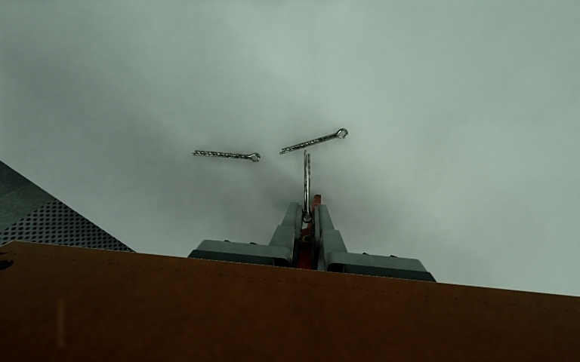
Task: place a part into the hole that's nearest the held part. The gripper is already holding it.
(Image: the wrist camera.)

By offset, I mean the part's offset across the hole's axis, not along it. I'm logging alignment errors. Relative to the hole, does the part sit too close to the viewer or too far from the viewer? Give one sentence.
It sits too far from the viewer.

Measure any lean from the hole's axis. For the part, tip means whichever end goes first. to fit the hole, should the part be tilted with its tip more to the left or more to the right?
right

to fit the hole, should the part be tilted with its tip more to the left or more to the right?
right
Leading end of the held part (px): (307, 223)
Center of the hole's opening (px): (312, 237)
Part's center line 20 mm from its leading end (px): (307, 188)
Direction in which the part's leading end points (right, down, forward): [0.02, 0.96, 0.27]
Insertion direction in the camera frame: [0.18, 0.95, 0.26]
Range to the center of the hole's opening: 14.8 cm
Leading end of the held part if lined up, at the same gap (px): (310, 224)
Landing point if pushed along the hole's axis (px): (309, 236)
